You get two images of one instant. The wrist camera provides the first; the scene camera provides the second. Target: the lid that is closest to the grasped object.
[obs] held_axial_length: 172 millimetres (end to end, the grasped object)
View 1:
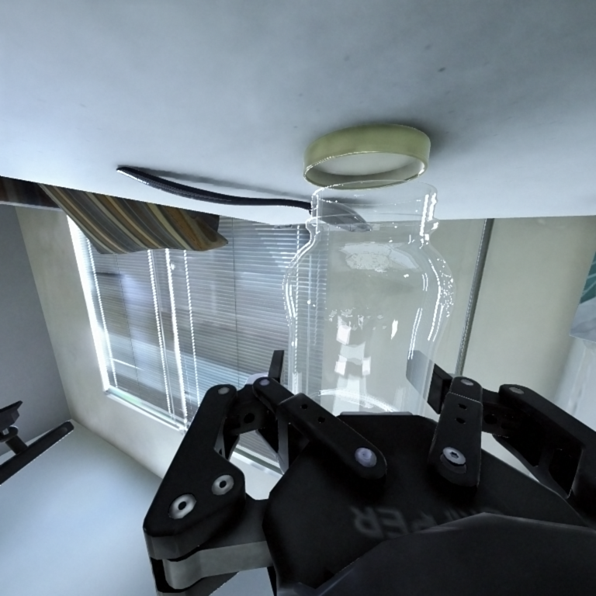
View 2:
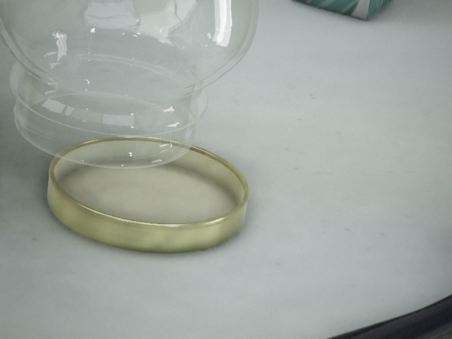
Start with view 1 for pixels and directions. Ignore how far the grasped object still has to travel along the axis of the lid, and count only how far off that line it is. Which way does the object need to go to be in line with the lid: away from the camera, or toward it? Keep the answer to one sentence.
It needs to go away from the camera.

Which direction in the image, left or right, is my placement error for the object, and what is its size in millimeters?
Right, 5.5 mm
